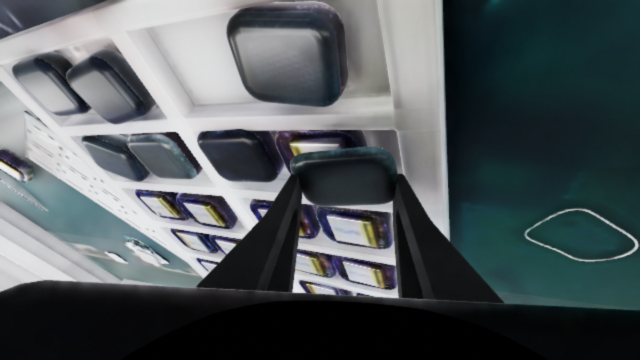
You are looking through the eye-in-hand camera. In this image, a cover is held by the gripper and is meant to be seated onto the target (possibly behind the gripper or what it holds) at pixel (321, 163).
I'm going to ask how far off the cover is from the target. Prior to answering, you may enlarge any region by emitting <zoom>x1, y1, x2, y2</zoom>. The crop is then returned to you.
<zoom>240, 70, 480, 310</zoom>
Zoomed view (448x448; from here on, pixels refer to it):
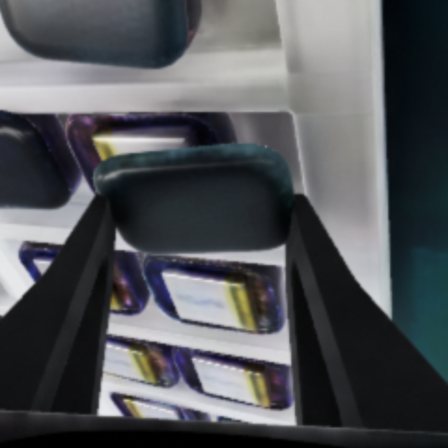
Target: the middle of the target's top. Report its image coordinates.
[151, 174]
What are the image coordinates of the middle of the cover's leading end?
[196, 202]
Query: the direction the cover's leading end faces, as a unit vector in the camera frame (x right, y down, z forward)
[0.13, -0.79, 0.60]
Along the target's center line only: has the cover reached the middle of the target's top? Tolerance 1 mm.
No
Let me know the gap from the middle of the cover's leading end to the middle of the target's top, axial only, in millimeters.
12.6 mm
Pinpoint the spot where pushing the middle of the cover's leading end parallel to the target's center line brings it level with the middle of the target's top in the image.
[211, 167]
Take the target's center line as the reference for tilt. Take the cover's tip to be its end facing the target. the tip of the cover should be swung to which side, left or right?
right
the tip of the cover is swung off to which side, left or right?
left
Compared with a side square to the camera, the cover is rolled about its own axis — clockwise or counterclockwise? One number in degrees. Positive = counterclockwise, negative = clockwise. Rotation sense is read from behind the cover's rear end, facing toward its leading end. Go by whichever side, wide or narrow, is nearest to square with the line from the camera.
16
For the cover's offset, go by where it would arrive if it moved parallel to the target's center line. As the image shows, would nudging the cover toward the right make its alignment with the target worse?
Yes
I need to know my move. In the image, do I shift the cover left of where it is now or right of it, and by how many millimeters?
Left of it, 13.7 mm
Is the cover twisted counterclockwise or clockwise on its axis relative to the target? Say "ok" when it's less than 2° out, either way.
Clockwise
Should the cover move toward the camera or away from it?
away
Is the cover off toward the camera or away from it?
toward
